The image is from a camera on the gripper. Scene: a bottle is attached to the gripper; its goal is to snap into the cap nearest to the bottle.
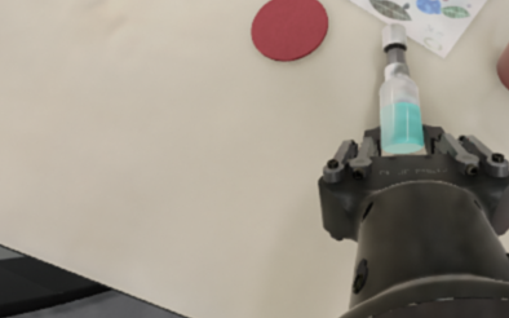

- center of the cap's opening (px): (395, 49)
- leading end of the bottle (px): (395, 54)
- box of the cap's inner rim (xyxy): [384, 43, 405, 54]
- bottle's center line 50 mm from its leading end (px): (399, 96)
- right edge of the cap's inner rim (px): (405, 48)
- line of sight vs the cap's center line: 60 deg
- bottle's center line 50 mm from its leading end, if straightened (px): (399, 99)
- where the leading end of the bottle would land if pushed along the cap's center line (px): (395, 50)
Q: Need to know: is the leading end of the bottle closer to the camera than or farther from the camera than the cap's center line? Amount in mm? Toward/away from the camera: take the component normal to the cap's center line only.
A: Can't tell exactly from this view: somewhere between 0.0 mm and 12.0 mm farther. A closer look or another angle would help.
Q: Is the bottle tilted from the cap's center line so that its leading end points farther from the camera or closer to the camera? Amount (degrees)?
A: farther, 9 deg
